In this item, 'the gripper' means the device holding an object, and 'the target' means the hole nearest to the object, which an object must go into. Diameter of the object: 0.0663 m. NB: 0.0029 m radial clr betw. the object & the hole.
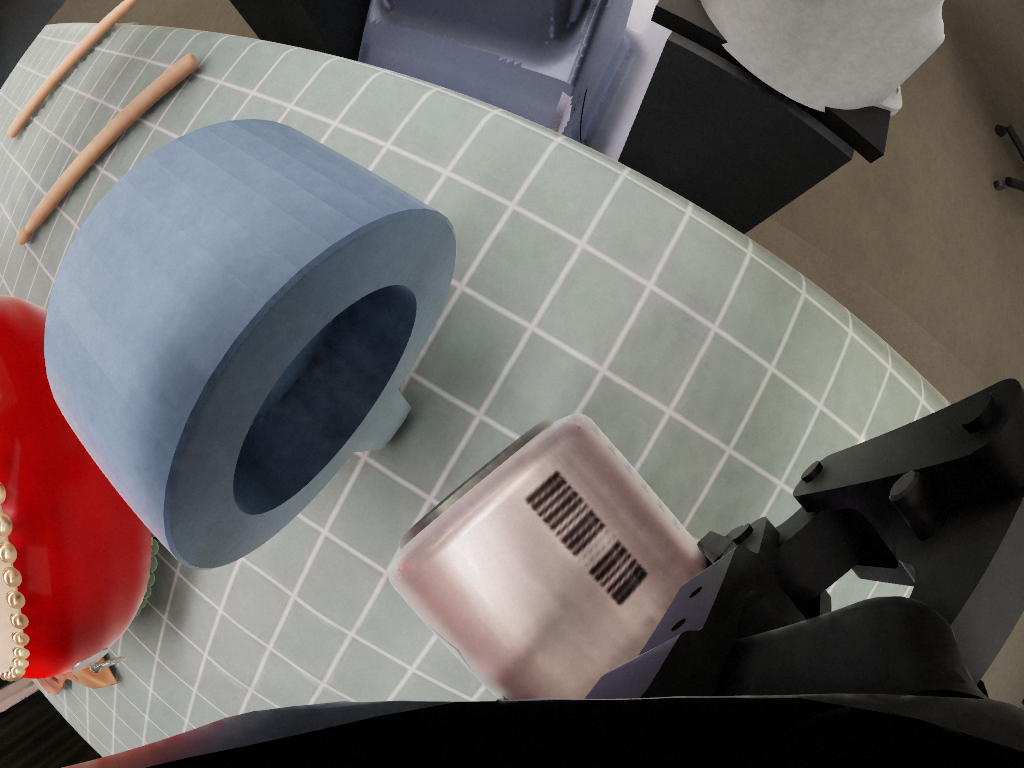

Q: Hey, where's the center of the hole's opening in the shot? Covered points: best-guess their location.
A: (332, 405)

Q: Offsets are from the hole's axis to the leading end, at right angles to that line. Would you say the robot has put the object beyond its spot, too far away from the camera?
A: Yes

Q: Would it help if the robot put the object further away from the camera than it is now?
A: No

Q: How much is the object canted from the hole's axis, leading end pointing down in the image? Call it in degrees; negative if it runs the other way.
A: -15

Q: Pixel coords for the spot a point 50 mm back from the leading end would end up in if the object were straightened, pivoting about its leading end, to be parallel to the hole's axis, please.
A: (625, 580)

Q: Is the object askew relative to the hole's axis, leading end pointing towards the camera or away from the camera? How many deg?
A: away, 4 deg

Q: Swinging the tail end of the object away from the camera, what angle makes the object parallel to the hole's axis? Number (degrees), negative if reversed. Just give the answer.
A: 4

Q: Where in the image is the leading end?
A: (473, 480)

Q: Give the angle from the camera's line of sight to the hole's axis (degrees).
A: 72 deg

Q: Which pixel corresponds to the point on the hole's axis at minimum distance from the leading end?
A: (460, 500)

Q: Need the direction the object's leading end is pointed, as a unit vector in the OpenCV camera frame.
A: [-0.65, -0.75, 0.15]

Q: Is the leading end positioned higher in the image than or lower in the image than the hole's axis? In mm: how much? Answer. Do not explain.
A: higher, 6 mm

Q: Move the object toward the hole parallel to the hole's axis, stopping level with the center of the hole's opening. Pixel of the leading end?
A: (349, 389)
